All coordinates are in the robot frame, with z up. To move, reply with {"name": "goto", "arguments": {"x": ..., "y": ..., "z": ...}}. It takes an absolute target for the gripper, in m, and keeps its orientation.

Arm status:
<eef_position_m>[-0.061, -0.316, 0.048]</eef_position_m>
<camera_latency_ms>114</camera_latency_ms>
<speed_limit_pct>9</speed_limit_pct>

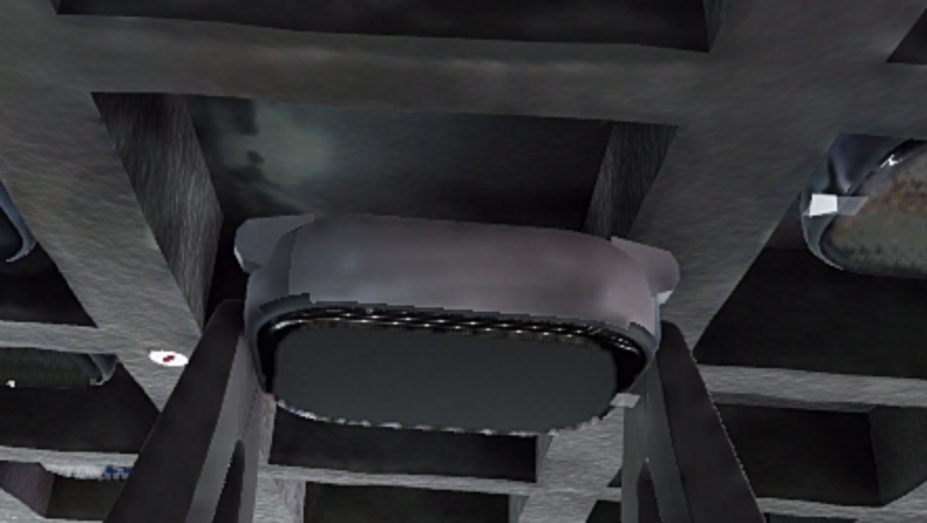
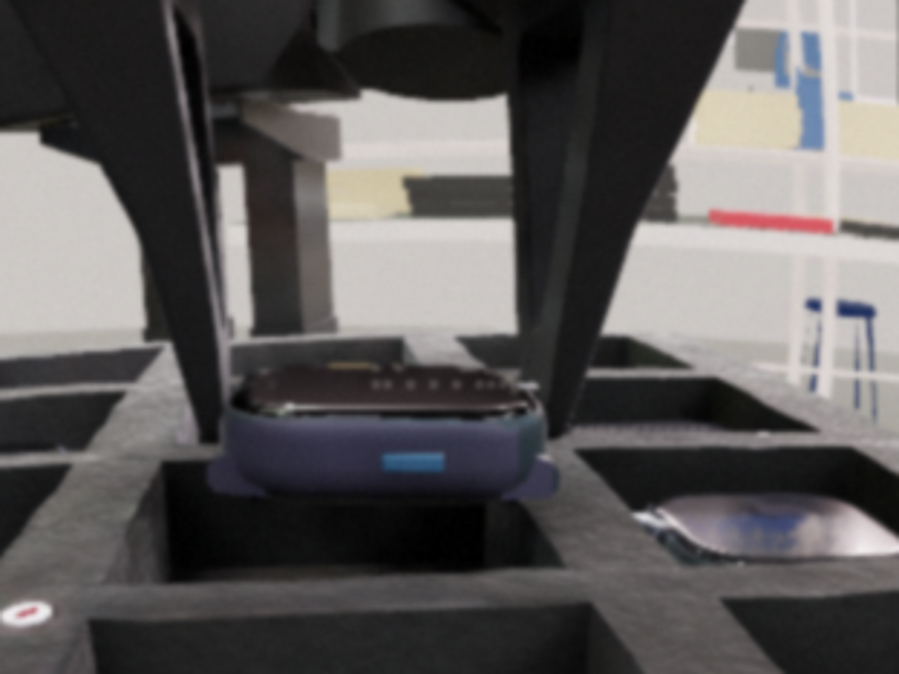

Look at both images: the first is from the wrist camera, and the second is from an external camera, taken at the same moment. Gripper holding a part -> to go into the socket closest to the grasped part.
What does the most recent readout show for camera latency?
114 ms
